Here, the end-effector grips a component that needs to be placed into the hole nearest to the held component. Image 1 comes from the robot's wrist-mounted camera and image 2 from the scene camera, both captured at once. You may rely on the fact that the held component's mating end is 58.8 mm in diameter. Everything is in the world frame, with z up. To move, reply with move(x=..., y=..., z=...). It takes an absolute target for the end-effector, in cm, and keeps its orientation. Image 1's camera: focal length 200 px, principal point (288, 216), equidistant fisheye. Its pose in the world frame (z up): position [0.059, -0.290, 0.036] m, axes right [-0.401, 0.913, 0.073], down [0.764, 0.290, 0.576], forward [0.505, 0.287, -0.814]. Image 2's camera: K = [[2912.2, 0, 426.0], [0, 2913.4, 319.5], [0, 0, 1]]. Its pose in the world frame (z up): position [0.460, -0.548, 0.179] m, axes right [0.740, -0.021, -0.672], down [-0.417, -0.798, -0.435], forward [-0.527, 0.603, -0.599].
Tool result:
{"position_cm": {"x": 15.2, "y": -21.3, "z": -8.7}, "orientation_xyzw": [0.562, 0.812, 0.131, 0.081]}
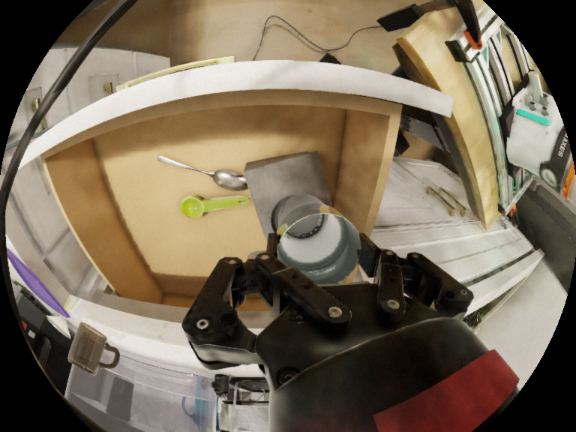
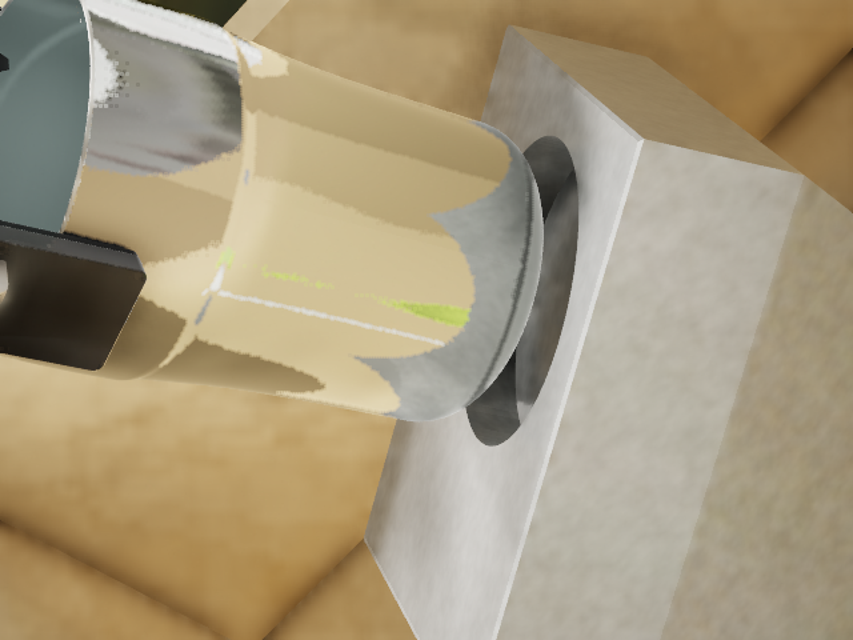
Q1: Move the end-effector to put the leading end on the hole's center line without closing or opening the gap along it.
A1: move(x=15.7, y=-21.8, z=-8.4)
